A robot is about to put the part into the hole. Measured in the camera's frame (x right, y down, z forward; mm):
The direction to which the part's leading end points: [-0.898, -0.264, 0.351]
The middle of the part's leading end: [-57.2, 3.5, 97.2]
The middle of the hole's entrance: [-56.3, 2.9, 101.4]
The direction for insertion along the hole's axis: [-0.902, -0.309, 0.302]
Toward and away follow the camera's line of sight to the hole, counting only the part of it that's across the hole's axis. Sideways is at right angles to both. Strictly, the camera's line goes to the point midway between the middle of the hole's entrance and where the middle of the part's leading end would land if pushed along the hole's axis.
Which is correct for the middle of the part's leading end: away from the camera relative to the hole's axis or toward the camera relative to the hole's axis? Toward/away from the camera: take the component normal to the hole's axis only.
Toward
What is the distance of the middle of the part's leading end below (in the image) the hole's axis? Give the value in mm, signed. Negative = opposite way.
1.9
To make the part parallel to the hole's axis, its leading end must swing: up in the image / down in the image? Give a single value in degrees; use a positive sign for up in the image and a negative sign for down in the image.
2
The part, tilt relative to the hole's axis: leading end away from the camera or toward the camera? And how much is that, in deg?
4° away
